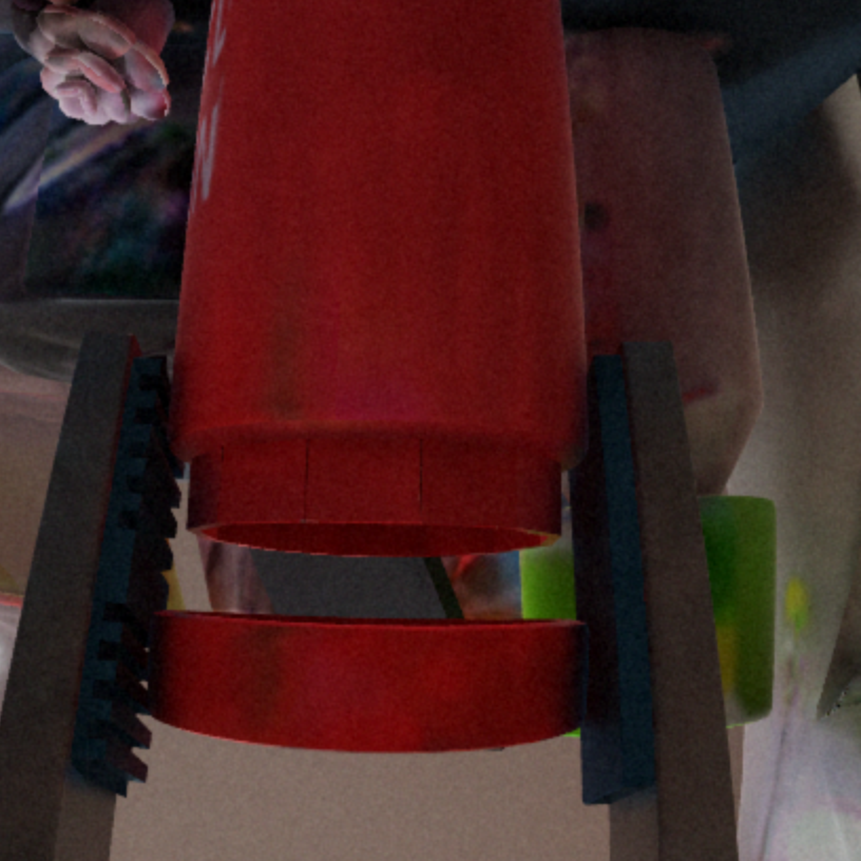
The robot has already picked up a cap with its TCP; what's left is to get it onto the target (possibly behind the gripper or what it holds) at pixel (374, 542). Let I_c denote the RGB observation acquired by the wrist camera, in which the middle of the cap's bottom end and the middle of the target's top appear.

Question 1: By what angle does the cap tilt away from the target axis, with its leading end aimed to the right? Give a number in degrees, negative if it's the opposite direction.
0
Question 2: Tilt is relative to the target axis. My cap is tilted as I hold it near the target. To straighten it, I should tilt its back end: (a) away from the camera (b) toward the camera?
b
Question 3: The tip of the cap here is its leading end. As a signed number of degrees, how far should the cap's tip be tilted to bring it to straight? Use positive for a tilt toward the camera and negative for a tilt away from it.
-2°
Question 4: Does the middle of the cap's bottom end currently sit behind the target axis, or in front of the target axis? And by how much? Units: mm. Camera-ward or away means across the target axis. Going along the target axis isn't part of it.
Unclear from this view: probably between 7.0 mm in front and 4.0 mm behind. A closer look or another angle would help.
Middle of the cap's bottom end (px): (369, 621)
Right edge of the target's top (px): (559, 541)
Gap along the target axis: 9.0 mm
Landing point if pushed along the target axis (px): (372, 542)
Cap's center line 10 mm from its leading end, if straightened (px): (366, 708)
